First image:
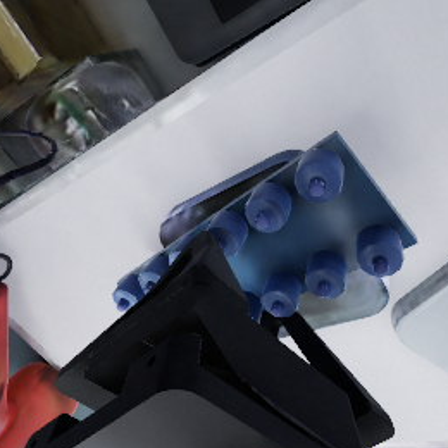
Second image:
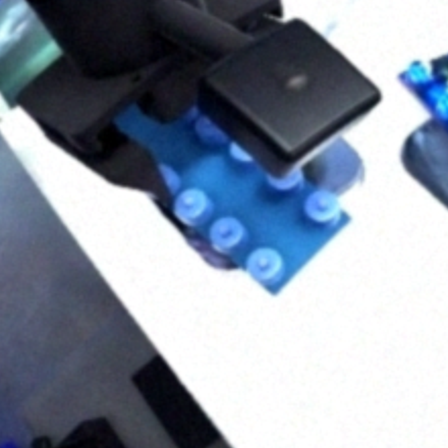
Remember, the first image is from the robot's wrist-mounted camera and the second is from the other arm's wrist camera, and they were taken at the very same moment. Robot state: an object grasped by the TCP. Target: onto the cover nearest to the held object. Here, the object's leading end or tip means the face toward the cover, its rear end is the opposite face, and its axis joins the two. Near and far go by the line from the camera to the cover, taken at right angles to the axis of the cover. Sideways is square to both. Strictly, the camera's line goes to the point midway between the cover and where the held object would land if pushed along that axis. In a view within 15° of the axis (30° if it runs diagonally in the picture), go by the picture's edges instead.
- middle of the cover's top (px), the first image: (268, 268)
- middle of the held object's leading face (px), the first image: (241, 260)
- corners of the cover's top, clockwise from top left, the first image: (146, 229), (306, 148), (400, 311), (243, 349)
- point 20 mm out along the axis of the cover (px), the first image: (262, 291)
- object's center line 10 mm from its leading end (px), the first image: (236, 272)
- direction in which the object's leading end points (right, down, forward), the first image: [0.26, -0.46, 0.85]
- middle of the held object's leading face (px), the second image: (209, 173)
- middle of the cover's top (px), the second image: (242, 161)
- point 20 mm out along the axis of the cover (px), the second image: (236, 147)
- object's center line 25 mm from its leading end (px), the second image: (198, 157)
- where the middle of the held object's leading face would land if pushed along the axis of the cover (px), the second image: (215, 183)
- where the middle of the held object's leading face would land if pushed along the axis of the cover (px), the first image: (248, 243)
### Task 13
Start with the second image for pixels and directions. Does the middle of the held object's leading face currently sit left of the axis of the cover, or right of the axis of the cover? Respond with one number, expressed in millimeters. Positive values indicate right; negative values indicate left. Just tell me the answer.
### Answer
-21
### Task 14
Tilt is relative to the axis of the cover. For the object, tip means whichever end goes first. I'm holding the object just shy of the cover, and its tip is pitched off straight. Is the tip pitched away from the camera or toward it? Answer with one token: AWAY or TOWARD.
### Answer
AWAY
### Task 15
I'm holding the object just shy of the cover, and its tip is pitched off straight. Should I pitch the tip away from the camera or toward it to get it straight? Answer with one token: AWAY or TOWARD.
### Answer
TOWARD
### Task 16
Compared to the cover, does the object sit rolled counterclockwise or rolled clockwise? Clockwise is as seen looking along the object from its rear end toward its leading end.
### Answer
counterclockwise
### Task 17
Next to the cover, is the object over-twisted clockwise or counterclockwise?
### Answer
counterclockwise
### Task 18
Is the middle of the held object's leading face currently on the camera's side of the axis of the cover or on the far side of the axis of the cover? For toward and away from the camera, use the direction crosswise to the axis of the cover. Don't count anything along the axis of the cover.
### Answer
camera's side
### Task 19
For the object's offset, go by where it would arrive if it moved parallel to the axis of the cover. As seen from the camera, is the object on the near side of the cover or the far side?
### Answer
near
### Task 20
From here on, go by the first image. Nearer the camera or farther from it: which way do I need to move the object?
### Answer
Farther from it.
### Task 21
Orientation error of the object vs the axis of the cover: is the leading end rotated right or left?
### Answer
right
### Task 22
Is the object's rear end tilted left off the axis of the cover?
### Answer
yes
